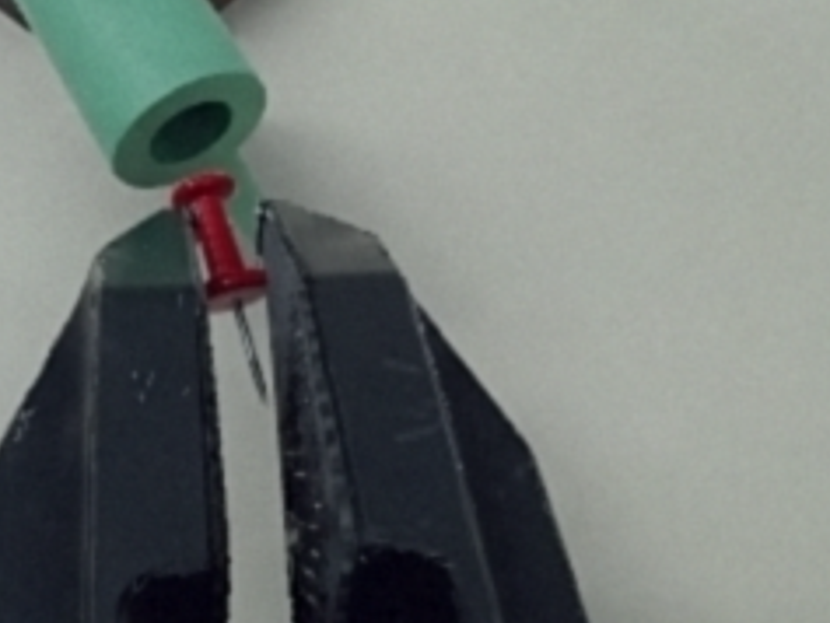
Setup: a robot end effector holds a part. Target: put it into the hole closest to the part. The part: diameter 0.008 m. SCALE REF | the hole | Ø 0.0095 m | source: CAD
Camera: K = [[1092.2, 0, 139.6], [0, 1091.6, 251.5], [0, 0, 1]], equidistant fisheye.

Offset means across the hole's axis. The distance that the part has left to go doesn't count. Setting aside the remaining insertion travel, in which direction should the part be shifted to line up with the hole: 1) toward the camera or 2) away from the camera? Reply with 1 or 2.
1
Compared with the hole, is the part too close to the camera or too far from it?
Too far
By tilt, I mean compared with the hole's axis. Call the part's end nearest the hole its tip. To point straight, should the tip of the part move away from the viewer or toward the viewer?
away
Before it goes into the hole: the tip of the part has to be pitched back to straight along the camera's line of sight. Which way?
Away from the lens
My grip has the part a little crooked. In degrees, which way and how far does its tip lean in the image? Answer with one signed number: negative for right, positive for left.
-13°
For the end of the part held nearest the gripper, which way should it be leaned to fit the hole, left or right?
right
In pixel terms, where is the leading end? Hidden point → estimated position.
(200, 184)
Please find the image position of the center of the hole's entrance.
(191, 132)
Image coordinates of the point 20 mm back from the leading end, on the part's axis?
(256, 370)
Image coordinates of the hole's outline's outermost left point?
(151, 157)
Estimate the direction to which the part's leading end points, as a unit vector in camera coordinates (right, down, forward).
[-0.24, -0.90, 0.36]
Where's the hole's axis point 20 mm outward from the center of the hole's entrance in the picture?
(289, 292)
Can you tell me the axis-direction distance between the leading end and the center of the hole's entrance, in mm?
4.7 mm
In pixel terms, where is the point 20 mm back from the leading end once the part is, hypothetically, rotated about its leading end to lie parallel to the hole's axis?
(298, 348)
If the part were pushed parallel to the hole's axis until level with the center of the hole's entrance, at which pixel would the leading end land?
(179, 149)
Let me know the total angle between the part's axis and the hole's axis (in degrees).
13°
